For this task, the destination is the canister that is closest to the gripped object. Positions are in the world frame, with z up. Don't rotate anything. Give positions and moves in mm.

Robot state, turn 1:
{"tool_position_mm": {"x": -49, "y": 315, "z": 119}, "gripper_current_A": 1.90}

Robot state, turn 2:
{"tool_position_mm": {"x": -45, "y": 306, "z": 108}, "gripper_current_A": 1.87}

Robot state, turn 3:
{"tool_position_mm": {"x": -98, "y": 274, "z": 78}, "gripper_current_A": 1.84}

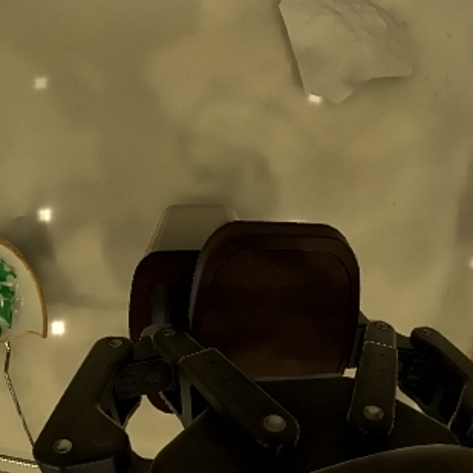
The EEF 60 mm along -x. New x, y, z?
{"x": -158, "y": 274, "z": 78}
